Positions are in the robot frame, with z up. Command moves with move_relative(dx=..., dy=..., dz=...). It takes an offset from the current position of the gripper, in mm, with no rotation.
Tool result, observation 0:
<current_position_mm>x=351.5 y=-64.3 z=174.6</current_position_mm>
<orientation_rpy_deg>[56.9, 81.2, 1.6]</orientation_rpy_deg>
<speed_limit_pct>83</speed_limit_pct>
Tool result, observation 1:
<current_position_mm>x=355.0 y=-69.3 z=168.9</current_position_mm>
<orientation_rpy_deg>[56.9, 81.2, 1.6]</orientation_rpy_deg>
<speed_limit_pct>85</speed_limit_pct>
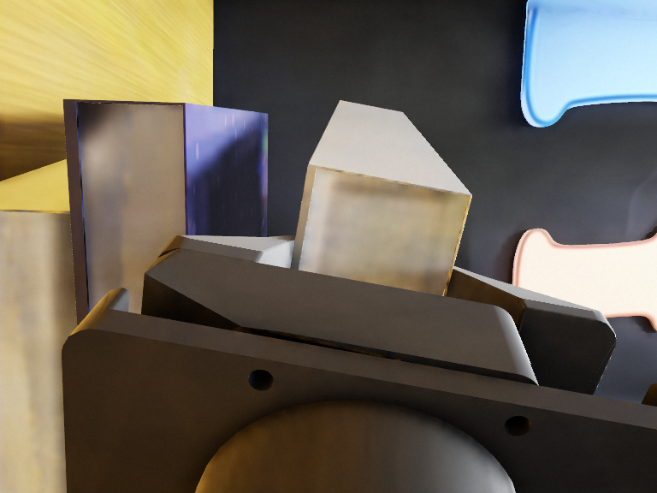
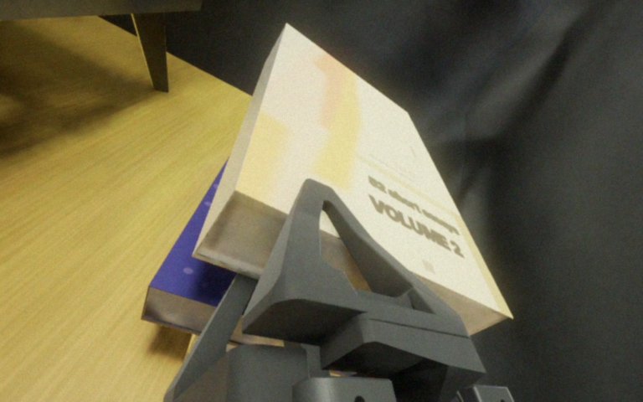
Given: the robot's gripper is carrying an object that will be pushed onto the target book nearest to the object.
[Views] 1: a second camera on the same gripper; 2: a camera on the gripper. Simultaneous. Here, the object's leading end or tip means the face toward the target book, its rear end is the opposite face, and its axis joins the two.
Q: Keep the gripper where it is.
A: move_relative(dx=0.0, dy=0.0, dz=0.0)
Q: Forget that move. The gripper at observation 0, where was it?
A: x=351.5 y=-64.3 z=174.6
